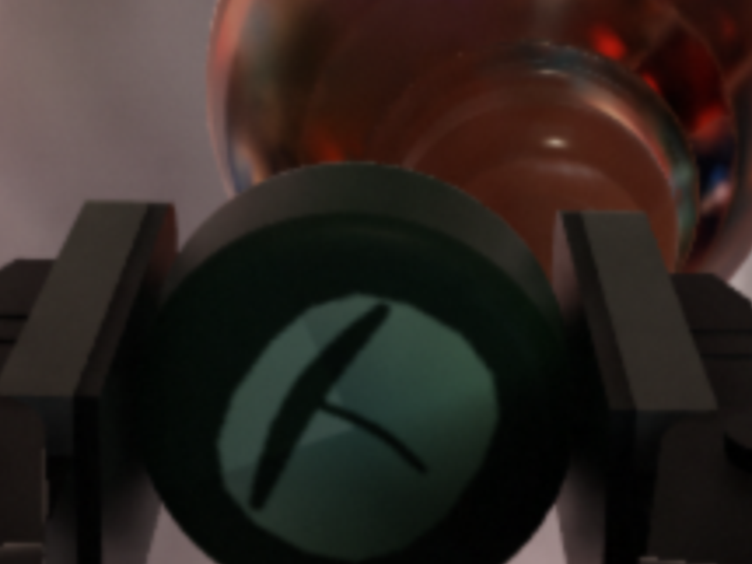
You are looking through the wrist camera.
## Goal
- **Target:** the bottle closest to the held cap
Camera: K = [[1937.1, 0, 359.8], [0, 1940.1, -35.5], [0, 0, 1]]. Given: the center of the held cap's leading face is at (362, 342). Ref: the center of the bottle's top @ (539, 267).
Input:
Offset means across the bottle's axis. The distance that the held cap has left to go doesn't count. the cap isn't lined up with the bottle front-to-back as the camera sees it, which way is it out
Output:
forward, toward the camera

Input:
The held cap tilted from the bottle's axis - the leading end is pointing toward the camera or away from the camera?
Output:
away
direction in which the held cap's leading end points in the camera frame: [0.01, -0.20, 0.98]
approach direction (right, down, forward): [0.01, -0.26, 0.96]
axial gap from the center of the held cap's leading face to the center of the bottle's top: 22.9 mm
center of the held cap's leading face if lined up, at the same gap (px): (563, 391)
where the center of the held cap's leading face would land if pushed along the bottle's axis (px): (365, 224)
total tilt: 4 degrees
